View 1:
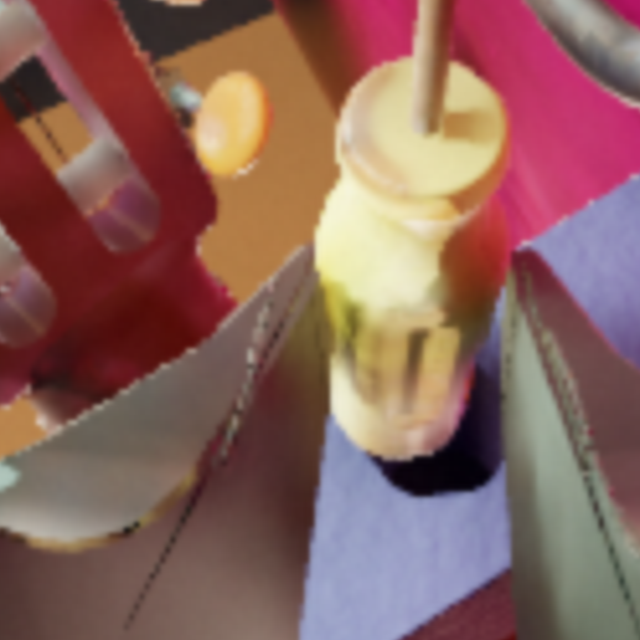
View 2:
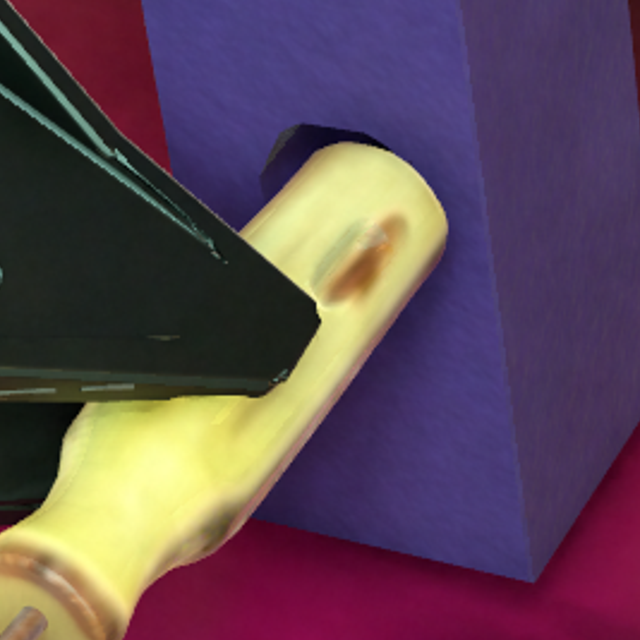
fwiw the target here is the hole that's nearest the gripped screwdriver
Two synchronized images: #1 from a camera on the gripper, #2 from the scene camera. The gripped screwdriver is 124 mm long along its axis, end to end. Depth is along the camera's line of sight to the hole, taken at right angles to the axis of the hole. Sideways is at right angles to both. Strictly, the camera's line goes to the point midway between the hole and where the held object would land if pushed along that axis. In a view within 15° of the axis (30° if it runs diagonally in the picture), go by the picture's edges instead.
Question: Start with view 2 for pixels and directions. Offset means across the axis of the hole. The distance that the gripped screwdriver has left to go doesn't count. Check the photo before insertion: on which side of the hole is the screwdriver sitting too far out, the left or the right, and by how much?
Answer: The right, 2.8 mm
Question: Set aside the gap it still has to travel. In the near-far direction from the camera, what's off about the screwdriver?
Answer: It's too near the camera.
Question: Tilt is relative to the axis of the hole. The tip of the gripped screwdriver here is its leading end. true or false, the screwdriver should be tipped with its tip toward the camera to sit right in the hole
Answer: false
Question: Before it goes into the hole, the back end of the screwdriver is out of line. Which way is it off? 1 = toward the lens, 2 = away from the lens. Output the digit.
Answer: 2
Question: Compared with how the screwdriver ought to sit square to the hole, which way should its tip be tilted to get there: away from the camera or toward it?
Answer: Away from the camera
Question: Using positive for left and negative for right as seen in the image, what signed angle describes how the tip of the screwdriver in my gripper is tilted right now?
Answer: -2.1°
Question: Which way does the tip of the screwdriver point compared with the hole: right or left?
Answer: Right
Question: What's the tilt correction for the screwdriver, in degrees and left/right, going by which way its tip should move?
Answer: 2.1° left
